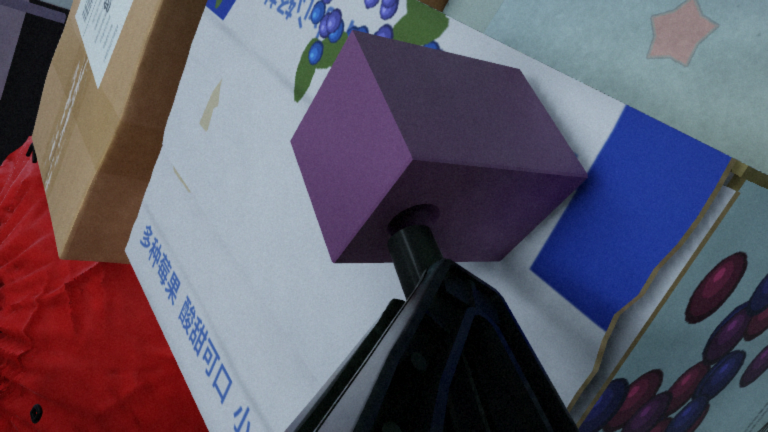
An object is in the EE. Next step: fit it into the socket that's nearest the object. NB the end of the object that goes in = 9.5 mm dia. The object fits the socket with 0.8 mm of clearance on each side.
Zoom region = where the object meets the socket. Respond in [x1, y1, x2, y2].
[350, 170, 470, 290]
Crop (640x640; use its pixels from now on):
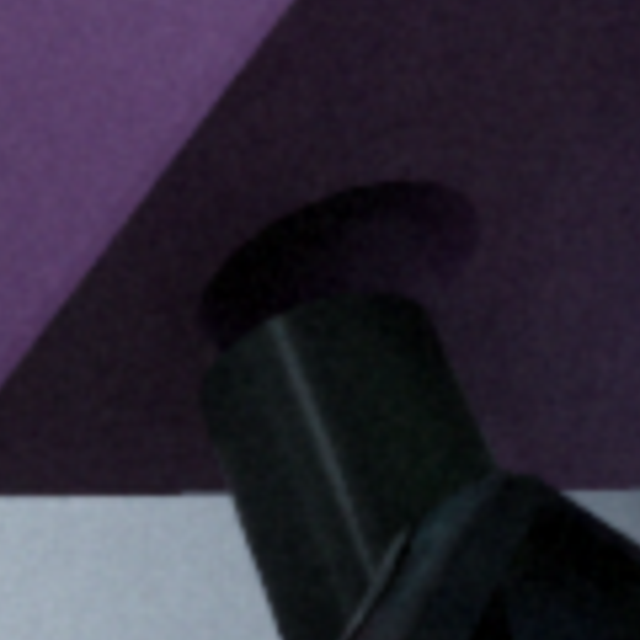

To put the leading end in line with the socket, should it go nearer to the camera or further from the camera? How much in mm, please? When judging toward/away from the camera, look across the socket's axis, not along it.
1.6 mm further

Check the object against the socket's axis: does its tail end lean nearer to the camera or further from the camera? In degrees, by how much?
0°

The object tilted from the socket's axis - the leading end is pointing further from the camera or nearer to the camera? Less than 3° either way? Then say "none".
none

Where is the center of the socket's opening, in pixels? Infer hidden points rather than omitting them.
(340, 273)

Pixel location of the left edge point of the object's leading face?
(199, 412)

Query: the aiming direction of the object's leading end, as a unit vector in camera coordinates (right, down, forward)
[-0.31, -0.80, 0.51]

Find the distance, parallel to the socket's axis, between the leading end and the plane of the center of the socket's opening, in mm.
4.0 mm

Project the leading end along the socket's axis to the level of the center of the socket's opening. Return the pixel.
(277, 276)

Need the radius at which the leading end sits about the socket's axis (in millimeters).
2.7
